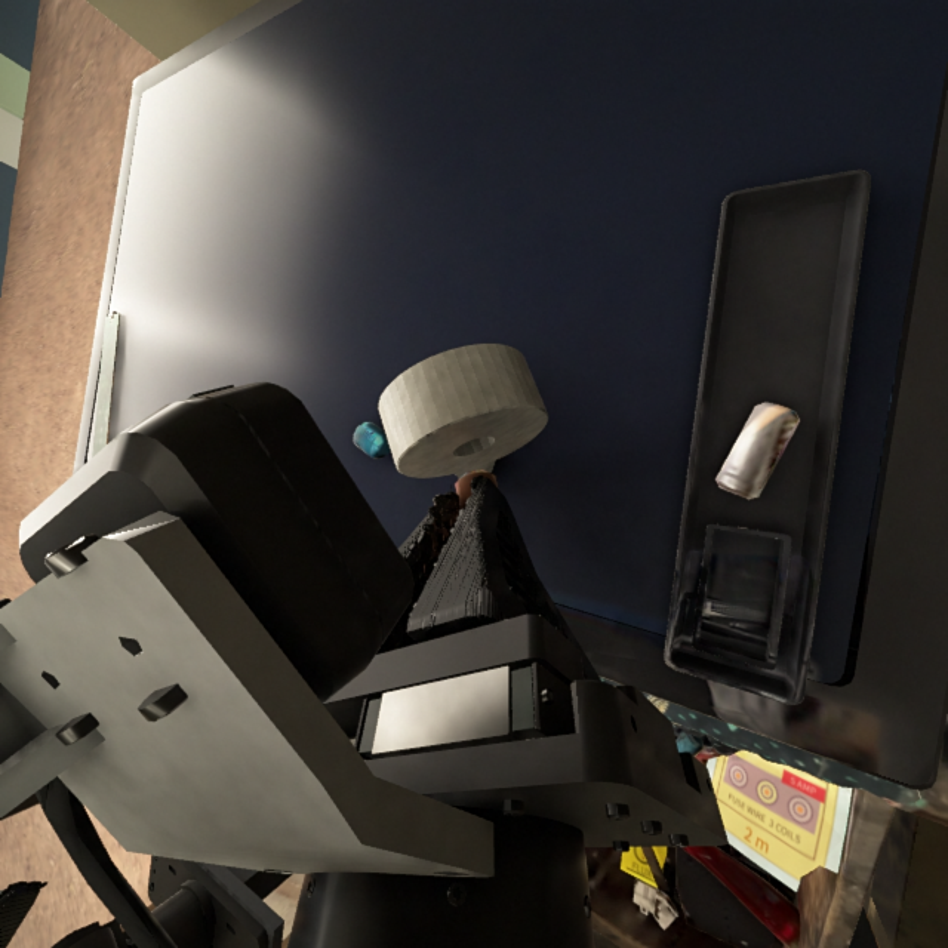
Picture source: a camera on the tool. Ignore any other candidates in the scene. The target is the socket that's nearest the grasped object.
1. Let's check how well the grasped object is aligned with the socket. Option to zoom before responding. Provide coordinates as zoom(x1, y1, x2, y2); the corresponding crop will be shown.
zoom(390, 370, 540, 520)
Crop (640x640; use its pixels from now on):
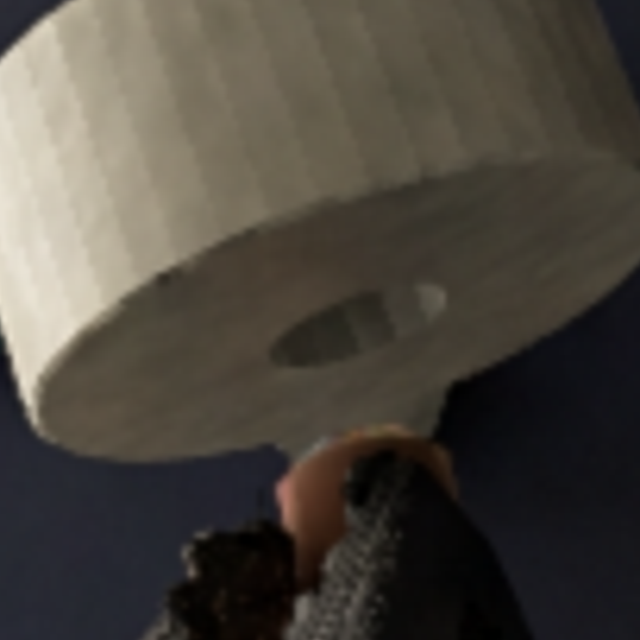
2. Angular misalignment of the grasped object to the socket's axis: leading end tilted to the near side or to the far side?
Far side
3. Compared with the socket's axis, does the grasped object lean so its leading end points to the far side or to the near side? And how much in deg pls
Far side, 8.8 degrees
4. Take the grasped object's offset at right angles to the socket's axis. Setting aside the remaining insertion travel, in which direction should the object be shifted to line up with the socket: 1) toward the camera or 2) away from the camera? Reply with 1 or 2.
1
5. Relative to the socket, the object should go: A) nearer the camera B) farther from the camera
A
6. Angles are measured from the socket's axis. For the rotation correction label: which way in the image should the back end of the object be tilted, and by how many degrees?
Right, 6.4°
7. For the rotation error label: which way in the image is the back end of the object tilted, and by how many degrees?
Left, 6.4°
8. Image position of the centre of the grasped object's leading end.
(358, 452)
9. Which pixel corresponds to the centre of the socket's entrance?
(357, 327)
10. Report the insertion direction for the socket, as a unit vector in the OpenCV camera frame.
[-0.32, -0.91, 0.25]
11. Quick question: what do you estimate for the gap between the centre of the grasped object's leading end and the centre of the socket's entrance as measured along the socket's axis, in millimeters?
10.1 mm
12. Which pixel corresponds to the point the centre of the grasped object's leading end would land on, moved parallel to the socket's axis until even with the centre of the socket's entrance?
(324, 353)
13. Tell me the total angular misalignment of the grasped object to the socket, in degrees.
10.9 degrees
